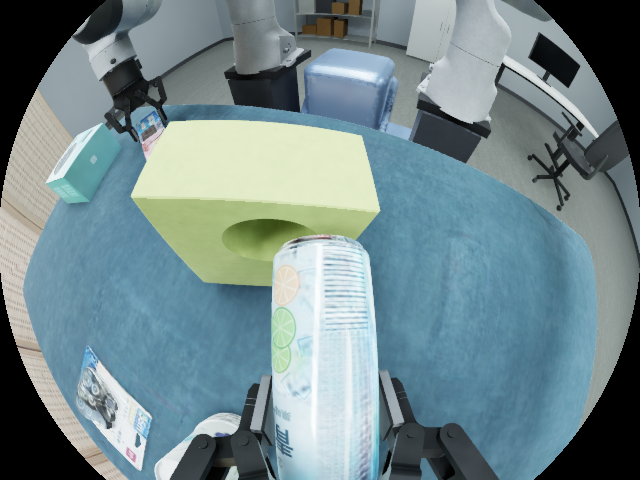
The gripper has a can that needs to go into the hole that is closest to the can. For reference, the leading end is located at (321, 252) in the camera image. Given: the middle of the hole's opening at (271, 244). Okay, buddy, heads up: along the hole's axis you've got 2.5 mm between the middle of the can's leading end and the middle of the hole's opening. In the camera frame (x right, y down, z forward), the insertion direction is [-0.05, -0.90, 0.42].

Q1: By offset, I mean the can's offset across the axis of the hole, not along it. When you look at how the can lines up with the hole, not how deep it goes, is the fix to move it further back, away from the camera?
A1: No

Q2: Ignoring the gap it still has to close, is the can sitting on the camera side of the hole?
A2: No

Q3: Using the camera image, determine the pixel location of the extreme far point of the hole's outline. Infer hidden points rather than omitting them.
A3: (275, 261)

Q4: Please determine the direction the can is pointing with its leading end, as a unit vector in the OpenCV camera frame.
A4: [-0.03, -0.91, 0.42]

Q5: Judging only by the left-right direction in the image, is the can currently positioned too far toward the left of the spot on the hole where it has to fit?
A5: No

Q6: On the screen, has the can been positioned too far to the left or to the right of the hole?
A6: It has been positioned too far to the right.

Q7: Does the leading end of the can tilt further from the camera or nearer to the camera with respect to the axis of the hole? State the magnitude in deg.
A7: nearer, 1°

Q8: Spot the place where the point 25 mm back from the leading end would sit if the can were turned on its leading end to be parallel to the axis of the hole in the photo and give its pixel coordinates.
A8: (323, 294)

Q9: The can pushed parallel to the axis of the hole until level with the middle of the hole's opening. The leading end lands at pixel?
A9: (320, 248)

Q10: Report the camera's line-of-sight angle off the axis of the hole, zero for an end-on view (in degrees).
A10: 66°

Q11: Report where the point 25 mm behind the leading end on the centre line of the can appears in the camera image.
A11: (322, 294)
